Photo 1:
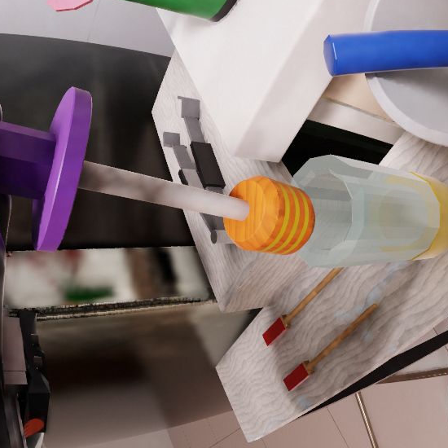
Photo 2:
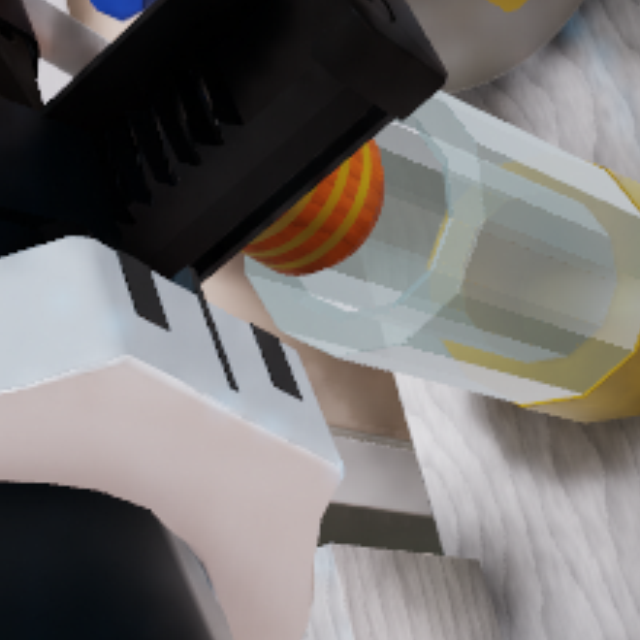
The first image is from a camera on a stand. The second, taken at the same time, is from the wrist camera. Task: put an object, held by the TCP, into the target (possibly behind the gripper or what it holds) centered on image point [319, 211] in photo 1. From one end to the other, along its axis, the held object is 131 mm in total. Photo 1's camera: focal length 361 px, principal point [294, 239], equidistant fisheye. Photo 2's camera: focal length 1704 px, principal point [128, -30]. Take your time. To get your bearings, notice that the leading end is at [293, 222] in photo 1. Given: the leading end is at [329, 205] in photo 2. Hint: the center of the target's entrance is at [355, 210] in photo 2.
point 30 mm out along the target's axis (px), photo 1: [259, 208]
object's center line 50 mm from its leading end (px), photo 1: [181, 196]
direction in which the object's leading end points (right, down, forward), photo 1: [0.65, 0.12, 0.75]
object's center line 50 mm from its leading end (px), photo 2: [109, 70]
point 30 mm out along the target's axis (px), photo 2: [245, 170]
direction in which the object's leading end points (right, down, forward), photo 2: [0.68, 0.45, 0.58]
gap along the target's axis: 13.5 mm
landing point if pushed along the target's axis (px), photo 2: [376, 222]
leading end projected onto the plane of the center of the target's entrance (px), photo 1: [318, 222]

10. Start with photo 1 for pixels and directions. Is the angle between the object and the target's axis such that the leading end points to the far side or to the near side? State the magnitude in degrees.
far side, 8 degrees

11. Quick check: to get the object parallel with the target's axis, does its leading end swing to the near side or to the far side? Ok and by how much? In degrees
near side, 8 degrees

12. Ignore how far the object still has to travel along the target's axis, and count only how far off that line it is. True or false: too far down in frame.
True

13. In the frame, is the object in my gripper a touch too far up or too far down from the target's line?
down

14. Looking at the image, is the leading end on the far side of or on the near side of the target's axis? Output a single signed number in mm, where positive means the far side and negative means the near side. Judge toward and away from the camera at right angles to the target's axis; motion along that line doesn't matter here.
0.4

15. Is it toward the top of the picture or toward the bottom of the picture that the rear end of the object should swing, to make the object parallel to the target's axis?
down
